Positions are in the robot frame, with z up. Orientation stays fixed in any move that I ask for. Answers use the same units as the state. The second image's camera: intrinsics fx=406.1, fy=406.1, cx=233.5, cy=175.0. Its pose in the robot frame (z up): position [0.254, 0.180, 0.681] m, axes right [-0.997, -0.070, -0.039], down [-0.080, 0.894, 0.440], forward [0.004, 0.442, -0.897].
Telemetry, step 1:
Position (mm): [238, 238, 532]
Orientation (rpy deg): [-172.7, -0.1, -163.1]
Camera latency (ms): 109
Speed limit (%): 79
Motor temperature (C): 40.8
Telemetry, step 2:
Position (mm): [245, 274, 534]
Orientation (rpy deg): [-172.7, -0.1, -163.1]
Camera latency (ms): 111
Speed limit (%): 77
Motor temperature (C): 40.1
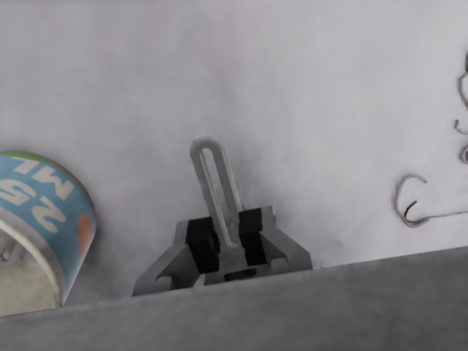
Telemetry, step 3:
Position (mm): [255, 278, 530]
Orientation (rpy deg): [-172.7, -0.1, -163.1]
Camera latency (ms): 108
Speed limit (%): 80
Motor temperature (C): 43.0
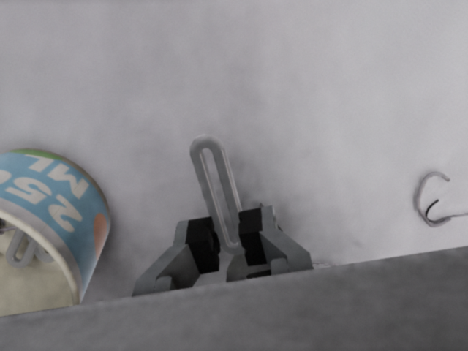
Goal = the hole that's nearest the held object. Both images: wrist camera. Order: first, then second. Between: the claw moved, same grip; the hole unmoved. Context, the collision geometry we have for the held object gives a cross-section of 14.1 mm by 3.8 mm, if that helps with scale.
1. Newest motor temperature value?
43.0 C
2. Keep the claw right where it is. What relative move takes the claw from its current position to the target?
[0, 0, 0]
